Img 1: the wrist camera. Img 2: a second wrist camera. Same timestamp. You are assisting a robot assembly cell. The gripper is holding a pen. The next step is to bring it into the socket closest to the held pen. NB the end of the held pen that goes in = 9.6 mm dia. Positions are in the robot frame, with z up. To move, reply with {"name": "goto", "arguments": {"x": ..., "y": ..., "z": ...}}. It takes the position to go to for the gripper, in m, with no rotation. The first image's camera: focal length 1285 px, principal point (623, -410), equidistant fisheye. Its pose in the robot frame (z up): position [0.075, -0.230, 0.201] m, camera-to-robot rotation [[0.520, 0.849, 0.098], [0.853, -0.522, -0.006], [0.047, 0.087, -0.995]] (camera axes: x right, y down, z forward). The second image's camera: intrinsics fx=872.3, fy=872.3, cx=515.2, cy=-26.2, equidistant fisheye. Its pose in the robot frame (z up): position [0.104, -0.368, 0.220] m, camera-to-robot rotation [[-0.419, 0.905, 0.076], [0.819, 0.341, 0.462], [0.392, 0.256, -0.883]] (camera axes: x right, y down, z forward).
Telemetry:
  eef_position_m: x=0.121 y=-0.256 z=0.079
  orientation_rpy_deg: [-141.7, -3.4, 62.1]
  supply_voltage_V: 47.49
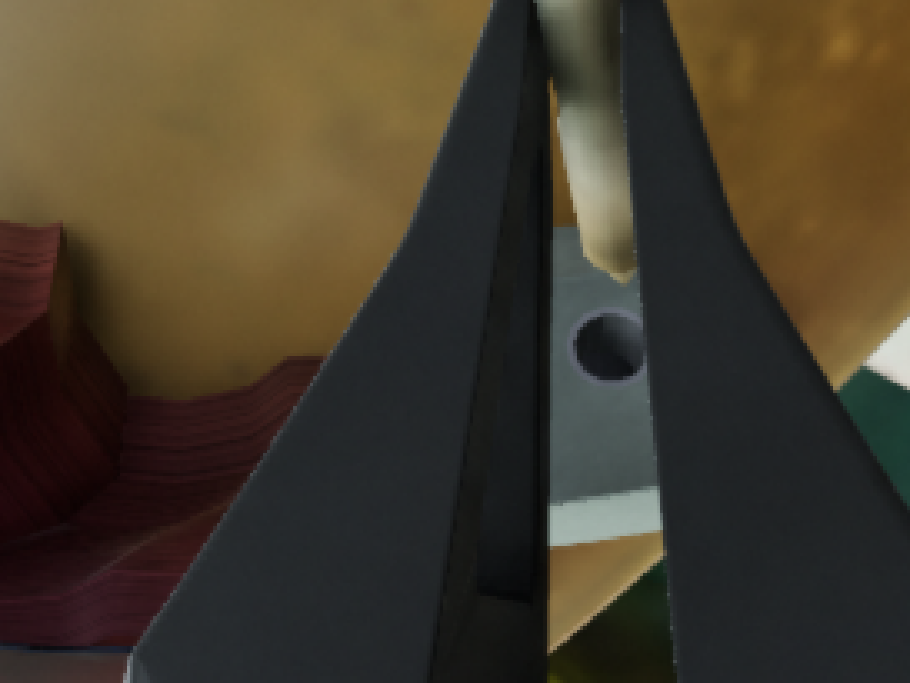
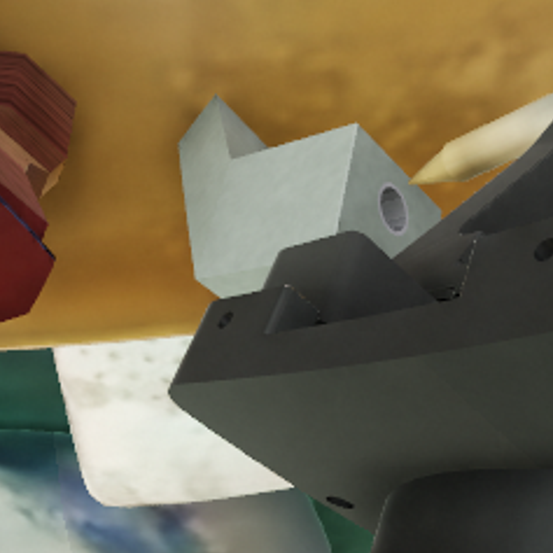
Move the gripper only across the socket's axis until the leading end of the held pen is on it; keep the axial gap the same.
{"name": "goto", "arguments": {"x": 0.124, "y": -0.261, "z": 0.087}}
